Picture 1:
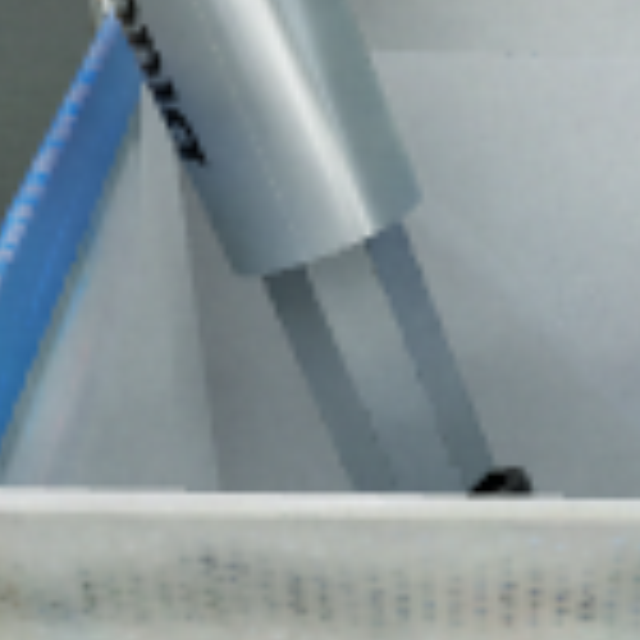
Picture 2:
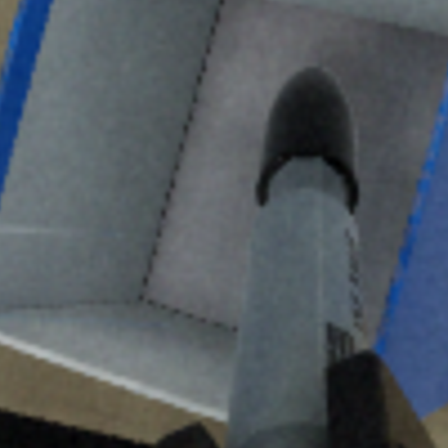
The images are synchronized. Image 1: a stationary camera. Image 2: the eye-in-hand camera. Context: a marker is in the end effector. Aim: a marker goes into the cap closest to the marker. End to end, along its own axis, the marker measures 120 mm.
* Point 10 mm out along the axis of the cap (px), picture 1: (403, 422)
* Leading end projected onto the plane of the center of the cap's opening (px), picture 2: (307, 184)

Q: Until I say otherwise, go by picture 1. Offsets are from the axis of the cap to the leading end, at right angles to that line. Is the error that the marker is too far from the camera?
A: No

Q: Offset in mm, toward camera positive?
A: 2.7 mm
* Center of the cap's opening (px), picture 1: (434, 504)
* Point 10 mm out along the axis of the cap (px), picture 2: (306, 221)
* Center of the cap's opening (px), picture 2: (307, 195)
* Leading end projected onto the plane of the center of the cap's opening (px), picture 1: (437, 509)

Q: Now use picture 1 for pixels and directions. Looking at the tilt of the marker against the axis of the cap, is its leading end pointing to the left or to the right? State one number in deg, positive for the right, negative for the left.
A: 1
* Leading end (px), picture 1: (427, 483)

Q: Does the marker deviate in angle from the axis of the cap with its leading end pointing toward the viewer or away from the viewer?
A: Away

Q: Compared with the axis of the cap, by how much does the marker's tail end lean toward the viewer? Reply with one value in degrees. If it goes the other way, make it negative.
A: 11
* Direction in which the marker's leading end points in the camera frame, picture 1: [0.35, 0.85, 0.39]
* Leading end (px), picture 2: (306, 192)
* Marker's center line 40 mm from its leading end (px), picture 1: (281, 134)
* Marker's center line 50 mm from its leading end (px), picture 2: (305, 294)
